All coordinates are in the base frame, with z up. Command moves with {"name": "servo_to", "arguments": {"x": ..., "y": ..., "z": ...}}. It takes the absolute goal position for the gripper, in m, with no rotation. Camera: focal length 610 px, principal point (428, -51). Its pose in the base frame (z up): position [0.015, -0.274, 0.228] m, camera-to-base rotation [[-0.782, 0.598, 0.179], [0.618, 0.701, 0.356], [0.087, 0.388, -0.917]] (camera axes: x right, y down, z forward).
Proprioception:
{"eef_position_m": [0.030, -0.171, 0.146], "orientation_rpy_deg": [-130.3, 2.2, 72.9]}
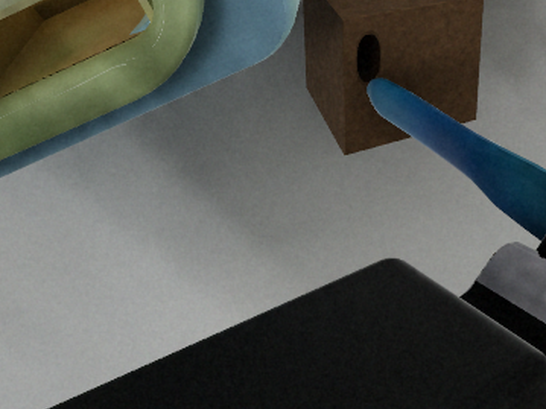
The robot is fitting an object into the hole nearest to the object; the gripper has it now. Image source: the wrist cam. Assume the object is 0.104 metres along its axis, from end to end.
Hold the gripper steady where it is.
{"name": "servo_to", "arguments": {"x": 0.030, "y": -0.171, "z": 0.146}}
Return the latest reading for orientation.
[-130.3, 2.2, 72.9]
